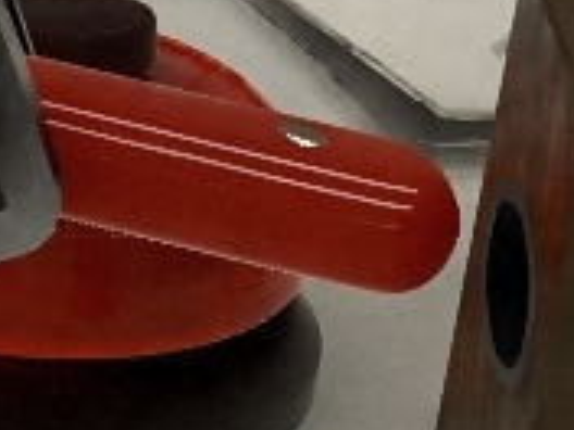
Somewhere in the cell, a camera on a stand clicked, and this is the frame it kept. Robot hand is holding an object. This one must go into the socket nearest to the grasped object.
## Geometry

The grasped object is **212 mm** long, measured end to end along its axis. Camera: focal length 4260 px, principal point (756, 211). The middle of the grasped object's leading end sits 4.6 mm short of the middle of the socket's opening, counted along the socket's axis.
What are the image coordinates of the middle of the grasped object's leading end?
(455, 232)
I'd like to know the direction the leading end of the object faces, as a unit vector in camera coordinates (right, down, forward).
[0.91, 0.22, 0.34]
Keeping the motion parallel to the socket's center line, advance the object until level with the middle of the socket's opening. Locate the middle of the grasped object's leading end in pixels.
(507, 236)
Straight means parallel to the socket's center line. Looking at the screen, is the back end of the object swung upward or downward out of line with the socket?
upward
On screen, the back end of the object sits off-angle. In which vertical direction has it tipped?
Up
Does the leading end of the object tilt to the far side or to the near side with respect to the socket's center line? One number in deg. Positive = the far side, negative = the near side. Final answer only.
5
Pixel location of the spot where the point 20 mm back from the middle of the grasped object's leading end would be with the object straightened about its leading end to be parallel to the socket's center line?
(225, 213)
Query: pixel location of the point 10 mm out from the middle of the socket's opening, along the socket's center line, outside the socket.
(393, 274)
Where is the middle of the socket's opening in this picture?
(507, 283)
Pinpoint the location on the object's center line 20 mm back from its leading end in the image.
(234, 180)
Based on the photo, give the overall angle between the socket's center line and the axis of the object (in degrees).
10
